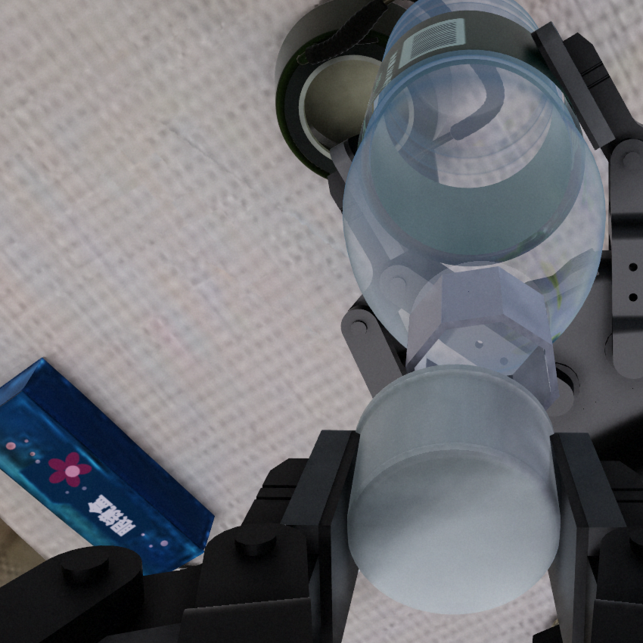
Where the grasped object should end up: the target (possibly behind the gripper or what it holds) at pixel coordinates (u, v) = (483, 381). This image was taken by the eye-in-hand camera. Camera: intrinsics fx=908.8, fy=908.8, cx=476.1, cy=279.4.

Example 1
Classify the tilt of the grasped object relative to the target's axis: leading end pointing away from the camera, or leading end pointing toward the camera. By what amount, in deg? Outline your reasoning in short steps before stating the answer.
Leading end at (454, 450)
20 mm back along its center line: (453, 530)
If it were straight, that would be at (454, 534)
The difference has a component of 4.1 px toward the camera
At about 5.06 px/mm, that's 4.1 / 5.06 = 0.8 mm
Its tail end leans asin(0.8 / 20) = 2° that way, so its leading end points away from the camera
Final answer: Away, 2°
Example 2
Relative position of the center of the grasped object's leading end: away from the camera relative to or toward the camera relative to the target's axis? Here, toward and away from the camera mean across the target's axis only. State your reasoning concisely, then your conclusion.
Leading end at (454, 450), target at (483, 381)
Gap along the axis ≈ 7.5 mm
Pushed straight on, it lands at (454, 423)
Its miss has a component of 40.7 px away from the camera
Scale that way ≈ 4.72 px/mm
Offset = 40.7 / 4.72 = 8.6 mm
Final answer: Away
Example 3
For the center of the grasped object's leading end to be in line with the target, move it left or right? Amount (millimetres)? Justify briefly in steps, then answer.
Leading end at (454, 450), target at (483, 381)
Gap along the axis ≈ 7.5 mm
Pushed straight on, it lands at (454, 423)
Its miss has a component of 29.4 px left
Scale that way ≈ 5.74 px/mm
Offset = 29.4 / 5.74 = 5.1 mm
Final answer: Right, 5.1 mm
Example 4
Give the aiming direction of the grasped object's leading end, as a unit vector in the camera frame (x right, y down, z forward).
[-0.01, -0.43, 0.90]
